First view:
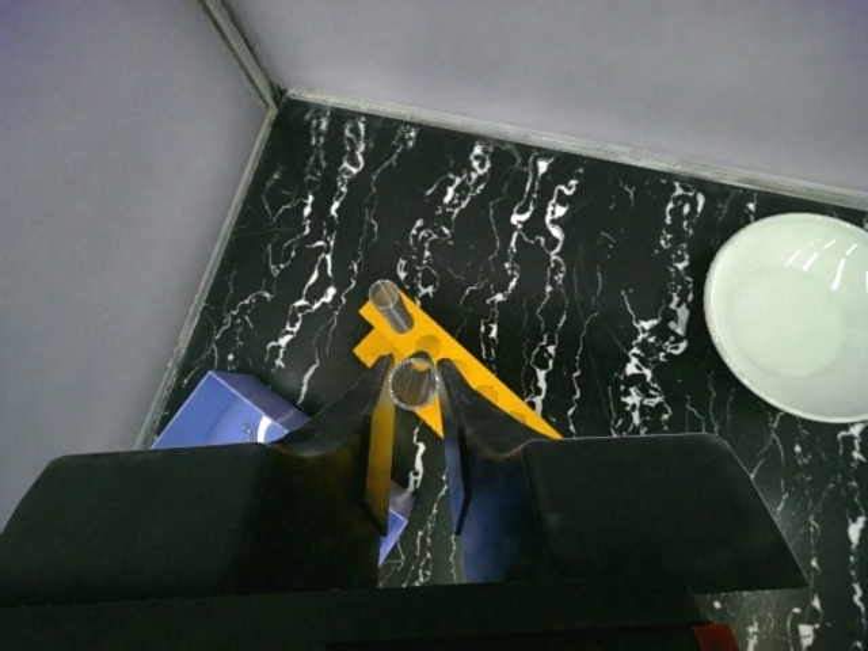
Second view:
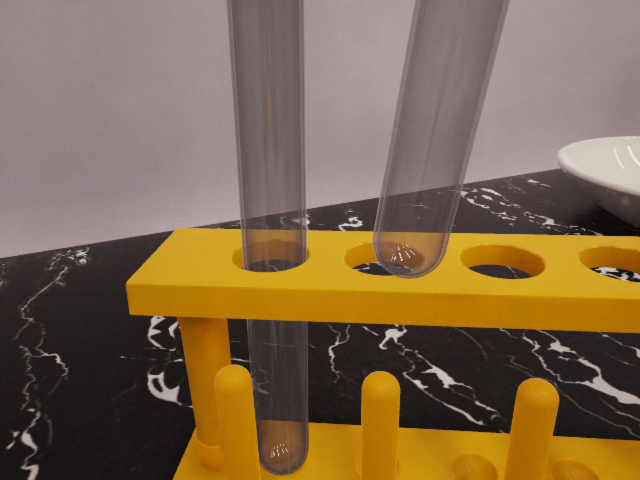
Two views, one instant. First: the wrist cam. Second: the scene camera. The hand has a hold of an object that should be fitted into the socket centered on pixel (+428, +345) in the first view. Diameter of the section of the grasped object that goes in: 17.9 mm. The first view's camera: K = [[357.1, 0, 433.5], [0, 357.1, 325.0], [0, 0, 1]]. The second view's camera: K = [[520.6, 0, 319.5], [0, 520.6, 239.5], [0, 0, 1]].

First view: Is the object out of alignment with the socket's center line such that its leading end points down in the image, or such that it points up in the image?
Up
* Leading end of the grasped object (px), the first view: (421, 360)
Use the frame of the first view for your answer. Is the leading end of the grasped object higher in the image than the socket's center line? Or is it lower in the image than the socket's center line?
Lower
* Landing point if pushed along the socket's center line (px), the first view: (421, 361)
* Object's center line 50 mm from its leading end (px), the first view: (420, 364)
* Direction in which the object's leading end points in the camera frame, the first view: [-0.02, 0.05, 1.00]
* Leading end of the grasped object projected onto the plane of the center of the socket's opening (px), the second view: (402, 280)
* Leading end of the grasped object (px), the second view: (402, 273)
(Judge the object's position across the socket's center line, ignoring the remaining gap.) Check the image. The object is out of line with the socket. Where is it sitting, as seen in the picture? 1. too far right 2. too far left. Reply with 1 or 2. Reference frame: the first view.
2
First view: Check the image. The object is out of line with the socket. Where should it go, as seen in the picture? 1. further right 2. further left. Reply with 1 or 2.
1
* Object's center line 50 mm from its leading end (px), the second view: (446, 68)
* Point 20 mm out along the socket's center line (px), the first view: (427, 342)
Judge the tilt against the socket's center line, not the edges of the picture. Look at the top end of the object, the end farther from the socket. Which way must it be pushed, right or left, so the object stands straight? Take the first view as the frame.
Left
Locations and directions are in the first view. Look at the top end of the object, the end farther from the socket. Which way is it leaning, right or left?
Right
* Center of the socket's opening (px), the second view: (383, 257)
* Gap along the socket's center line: 2.0 mm
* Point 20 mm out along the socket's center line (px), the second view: (385, 188)
